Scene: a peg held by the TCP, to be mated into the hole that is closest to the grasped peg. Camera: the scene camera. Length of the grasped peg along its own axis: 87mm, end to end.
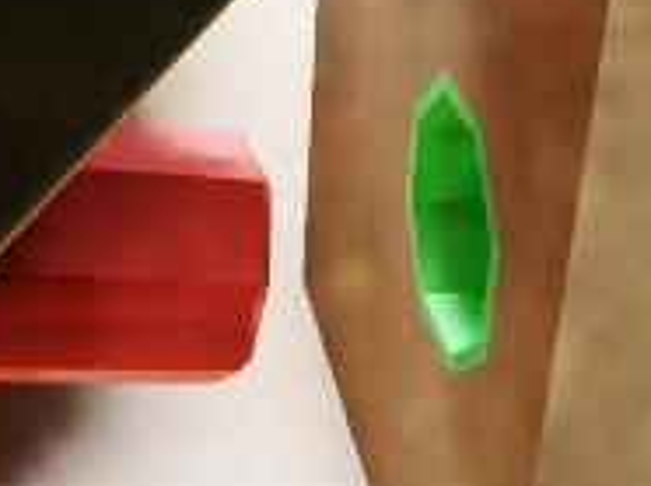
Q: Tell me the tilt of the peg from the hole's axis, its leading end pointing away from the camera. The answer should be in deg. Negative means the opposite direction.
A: 6
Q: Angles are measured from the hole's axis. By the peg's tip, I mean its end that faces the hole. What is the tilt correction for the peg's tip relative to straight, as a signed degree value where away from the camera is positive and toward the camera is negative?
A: -6°
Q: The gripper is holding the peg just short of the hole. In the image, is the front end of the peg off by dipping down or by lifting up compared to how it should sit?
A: down
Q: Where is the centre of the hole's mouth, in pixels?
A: x=447, y=223
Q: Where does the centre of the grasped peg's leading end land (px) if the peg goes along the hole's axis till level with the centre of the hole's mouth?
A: x=456, y=239
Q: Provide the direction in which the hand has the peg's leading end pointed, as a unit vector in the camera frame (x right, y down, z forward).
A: [0.92, 0.11, 0.38]
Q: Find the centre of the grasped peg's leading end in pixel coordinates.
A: x=244, y=258
